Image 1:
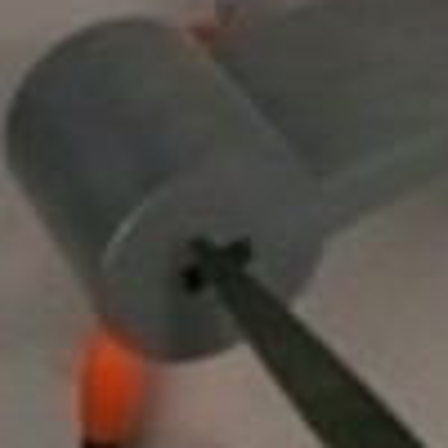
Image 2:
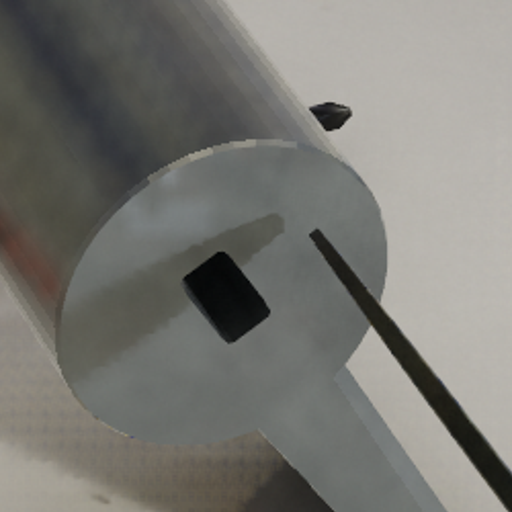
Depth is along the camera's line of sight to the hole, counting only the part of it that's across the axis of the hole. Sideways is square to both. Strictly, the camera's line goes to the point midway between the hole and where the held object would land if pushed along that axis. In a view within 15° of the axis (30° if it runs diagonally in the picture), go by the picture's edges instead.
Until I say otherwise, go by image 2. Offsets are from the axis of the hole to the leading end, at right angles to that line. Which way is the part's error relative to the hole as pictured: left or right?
Right
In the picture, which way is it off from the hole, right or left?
right
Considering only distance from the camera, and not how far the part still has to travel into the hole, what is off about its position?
It is too close to the camera
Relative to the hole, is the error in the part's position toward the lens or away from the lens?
Toward the lens
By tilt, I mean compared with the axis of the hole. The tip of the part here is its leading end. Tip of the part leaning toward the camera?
Yes
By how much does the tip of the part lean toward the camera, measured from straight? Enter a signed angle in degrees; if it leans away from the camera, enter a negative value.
3°
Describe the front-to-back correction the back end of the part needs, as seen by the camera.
Leaning toward the camera
